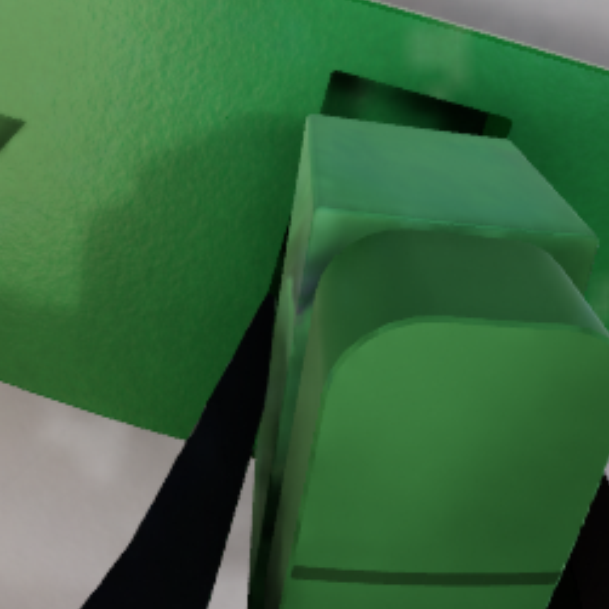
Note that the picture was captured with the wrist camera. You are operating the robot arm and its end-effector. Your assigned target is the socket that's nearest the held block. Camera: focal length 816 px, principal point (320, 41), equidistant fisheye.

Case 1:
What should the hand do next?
Tilt the held block's tail end 4.4 degrees closer to the camera, pivoting on its leading end. Roll it 7.3 degrees clockwise, as seen from its tail end. Shift the held block 2.4 mm closer to the camera. Then slide it straight in.
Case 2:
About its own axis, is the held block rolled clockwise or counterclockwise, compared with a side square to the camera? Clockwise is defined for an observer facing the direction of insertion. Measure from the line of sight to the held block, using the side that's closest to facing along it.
clockwise
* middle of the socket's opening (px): (370, 267)
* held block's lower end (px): (375, 314)
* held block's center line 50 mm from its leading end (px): (421, 532)
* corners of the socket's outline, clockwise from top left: (332, 68), (513, 119), (403, 434), (237, 395)
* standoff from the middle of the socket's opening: 14.5 mm
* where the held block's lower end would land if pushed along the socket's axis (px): (370, 280)
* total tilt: 4.6 degrees
